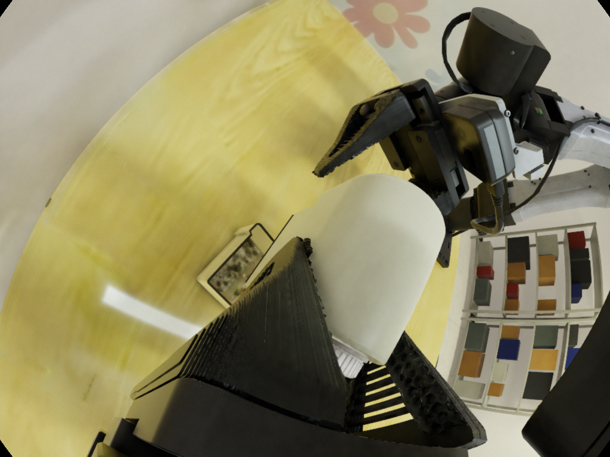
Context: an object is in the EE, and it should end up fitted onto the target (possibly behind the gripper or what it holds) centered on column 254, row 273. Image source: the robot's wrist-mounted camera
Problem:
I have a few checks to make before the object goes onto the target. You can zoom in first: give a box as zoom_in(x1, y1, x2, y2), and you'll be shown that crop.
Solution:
zoom_in(140, 70, 510, 440)
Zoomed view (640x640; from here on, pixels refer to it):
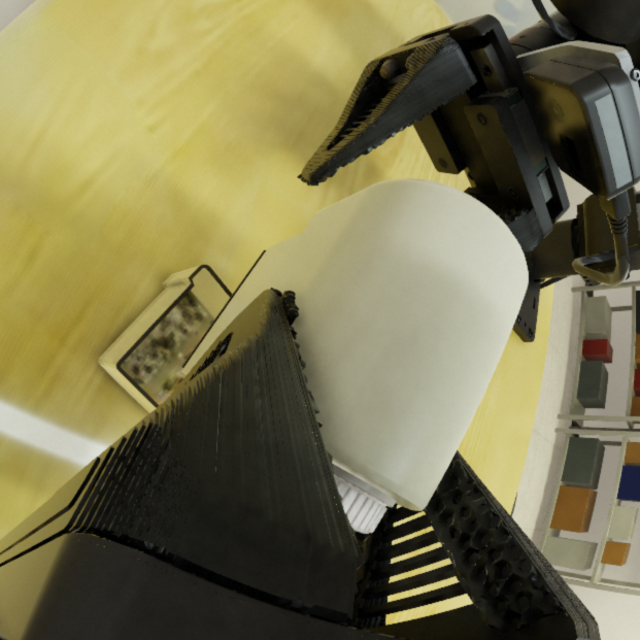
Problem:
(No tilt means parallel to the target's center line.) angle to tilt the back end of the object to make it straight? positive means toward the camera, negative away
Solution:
-13°
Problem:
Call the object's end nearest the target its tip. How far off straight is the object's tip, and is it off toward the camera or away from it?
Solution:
13°, away from the camera
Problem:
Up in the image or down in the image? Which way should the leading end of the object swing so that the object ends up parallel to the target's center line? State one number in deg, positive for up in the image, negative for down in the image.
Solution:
-1
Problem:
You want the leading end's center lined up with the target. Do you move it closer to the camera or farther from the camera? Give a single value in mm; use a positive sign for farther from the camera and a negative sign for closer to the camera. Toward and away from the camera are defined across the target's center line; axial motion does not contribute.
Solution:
-8.8
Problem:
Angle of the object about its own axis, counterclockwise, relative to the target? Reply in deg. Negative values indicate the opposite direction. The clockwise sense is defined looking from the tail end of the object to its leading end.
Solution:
9
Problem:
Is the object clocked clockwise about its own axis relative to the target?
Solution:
No
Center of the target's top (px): (198, 351)
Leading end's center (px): (280, 350)
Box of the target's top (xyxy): [108, 259, 272, 442]
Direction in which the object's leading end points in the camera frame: [-0.42, 0.12, 0.90]
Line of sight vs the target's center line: 27°
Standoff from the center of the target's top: 41.8 mm
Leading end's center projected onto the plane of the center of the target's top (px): (218, 346)
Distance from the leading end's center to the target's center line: 9.2 mm
